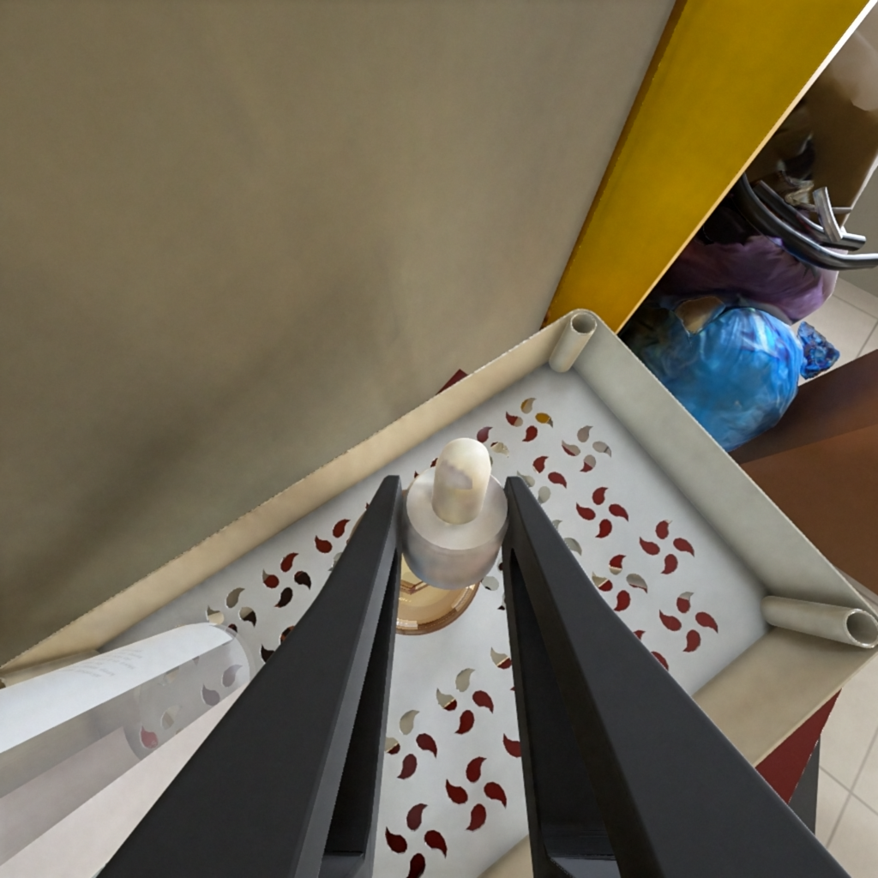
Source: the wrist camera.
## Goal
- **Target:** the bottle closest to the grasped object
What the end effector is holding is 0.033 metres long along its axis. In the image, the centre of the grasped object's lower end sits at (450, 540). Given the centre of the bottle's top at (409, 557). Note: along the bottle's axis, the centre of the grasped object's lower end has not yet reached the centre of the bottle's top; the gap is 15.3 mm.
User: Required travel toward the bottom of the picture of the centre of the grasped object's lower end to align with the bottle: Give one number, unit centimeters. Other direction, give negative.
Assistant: +0.43
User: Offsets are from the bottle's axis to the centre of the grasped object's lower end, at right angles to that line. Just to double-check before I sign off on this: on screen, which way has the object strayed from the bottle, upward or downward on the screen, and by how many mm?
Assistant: Upward, 4.3 mm
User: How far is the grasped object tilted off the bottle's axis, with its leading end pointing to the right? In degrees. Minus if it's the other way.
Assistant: -1
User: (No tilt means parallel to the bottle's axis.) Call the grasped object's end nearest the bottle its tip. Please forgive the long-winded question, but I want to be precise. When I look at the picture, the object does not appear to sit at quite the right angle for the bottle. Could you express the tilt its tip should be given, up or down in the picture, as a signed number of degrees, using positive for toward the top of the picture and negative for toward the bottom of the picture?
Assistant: +25°
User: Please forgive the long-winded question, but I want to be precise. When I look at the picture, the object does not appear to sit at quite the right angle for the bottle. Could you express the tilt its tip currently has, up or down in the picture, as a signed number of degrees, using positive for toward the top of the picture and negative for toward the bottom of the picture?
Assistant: -25°
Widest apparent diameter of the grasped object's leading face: 98 px
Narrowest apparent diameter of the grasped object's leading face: 91 px
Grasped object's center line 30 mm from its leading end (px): (453, 466)
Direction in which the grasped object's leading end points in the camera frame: [0.00, 0.67, 0.74]
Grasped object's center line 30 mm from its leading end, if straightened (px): (450, 535)
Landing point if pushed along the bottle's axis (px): (449, 541)
